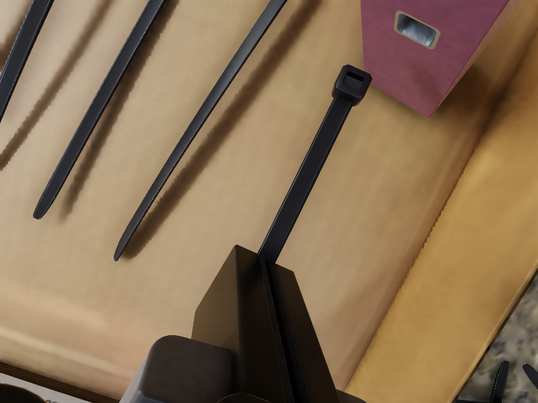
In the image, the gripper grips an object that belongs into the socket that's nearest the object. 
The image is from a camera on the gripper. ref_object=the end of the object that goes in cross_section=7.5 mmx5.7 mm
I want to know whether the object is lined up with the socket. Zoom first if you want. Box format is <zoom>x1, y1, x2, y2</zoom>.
<zoom>220, 0, 500, 280</zoom>
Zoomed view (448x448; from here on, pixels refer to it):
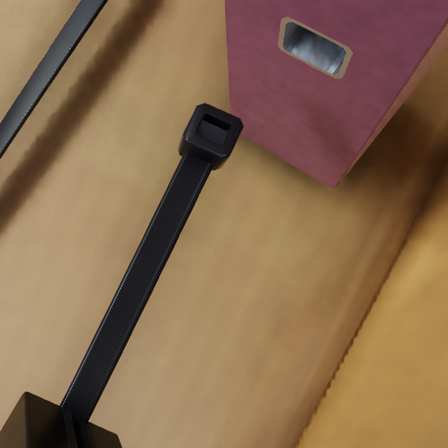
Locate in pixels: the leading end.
(220, 115)
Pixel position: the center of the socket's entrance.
(312, 49)
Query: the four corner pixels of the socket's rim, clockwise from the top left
(286, 18), (347, 49), (336, 77), (282, 48)
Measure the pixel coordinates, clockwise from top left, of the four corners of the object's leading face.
(200, 96), (248, 119), (238, 133), (195, 111)
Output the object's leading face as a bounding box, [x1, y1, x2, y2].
[195, 96, 248, 133]
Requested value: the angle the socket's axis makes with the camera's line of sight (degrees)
64°
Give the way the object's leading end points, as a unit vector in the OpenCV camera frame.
[0.47, -0.88, -0.07]
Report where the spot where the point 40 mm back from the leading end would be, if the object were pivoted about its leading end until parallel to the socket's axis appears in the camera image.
(62, 335)
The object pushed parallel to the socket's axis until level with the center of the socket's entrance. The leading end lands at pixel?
(274, 40)
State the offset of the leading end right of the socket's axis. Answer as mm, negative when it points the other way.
-4.8
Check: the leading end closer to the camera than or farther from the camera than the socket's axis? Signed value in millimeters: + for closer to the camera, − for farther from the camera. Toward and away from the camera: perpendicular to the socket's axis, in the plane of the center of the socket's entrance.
-3.6
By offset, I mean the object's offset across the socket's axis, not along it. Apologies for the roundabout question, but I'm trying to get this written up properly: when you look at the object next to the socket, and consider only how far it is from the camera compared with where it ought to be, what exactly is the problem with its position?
It's too far from the camera
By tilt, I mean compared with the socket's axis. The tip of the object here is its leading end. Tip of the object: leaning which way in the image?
Left
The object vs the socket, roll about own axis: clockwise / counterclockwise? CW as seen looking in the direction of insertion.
Clockwise
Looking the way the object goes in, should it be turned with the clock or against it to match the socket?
Against it
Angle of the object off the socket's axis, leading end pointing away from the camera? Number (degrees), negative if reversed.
6
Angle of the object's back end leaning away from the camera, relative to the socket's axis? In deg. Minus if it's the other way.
-6
